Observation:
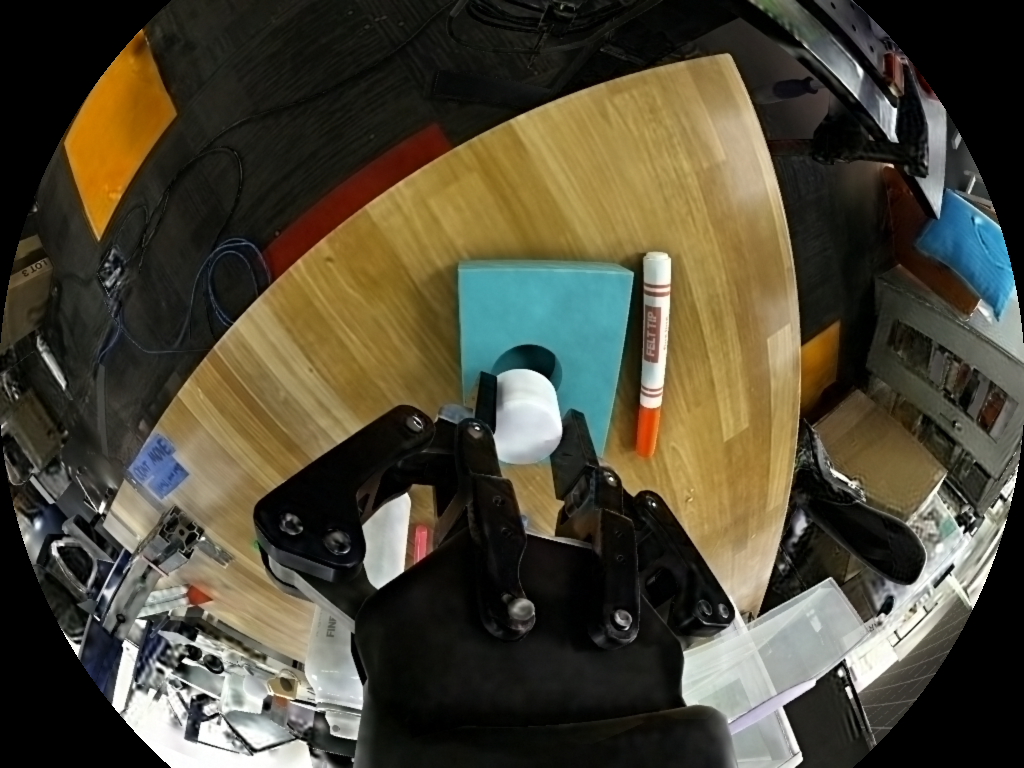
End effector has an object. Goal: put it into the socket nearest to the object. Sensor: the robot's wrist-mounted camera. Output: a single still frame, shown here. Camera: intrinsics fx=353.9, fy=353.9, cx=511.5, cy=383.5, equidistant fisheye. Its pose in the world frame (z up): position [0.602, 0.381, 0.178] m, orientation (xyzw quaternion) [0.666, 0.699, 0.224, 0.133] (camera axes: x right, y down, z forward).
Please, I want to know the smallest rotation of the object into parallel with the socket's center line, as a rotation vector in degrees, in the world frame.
[-6, -1, 0]
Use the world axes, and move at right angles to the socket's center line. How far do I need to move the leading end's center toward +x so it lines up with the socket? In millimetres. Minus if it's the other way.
-4
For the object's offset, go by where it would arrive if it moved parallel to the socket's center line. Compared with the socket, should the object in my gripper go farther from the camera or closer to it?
It should go closer to the camera.
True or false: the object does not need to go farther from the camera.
True
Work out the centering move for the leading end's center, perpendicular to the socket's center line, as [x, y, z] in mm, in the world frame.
[-3.8, 5.3, 0.0]
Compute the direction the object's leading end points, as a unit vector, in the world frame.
[-0.02, 0.10, -0.99]
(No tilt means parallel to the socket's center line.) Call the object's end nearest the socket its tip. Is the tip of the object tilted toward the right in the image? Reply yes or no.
yes
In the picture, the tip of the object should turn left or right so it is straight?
left
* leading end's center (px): (519, 401)
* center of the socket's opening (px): (526, 378)
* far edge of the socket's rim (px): (534, 407)
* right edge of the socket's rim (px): (561, 368)
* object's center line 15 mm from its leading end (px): (520, 420)
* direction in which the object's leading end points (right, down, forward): [-0.01, -0.51, 0.86]
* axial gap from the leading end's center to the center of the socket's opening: 16 mm
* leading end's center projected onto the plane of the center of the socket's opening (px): (515, 384)
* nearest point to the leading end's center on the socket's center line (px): (531, 394)
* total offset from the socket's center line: 6 mm
